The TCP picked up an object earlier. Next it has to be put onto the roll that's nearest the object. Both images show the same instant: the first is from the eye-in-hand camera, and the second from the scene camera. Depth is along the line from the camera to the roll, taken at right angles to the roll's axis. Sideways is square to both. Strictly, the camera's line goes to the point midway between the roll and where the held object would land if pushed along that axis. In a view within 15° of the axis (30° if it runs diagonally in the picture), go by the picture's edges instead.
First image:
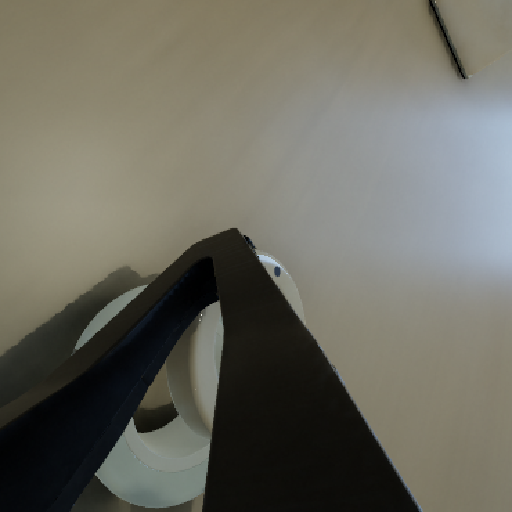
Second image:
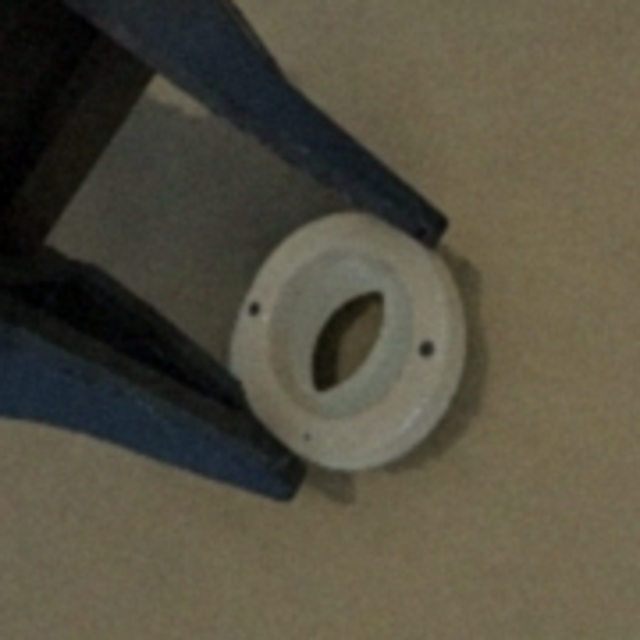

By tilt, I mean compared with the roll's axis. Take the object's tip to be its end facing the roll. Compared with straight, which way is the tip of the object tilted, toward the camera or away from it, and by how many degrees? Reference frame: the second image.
Away from the camera, 9°

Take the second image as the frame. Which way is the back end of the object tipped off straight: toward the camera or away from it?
The back end is tipped toward the camera.

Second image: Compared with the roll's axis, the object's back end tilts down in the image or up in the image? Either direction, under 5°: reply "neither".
down

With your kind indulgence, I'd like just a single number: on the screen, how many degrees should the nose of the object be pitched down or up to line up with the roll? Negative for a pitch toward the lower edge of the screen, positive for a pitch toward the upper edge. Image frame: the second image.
-8°

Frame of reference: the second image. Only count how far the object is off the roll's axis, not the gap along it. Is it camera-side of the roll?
Yes.

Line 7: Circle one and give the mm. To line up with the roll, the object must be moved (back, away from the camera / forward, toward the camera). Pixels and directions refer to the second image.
Back, away from the camera, 12.4 mm
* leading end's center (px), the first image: [230, 339]
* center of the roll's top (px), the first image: [188, 388]
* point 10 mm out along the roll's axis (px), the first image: [214, 399]
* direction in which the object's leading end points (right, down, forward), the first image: [-0.76, 0.16, 0.64]
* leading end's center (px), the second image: [357, 335]
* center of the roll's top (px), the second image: [322, 320]
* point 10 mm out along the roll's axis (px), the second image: [292, 299]
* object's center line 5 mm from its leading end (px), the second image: [343, 330]
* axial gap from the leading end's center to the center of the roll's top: 5.2 mm
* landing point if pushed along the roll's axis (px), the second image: [372, 346]
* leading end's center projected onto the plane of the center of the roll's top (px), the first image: [217, 336]

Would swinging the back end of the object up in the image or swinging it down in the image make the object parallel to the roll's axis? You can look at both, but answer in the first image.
down

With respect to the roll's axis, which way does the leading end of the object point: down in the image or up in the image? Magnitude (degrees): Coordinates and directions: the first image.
down, 4°
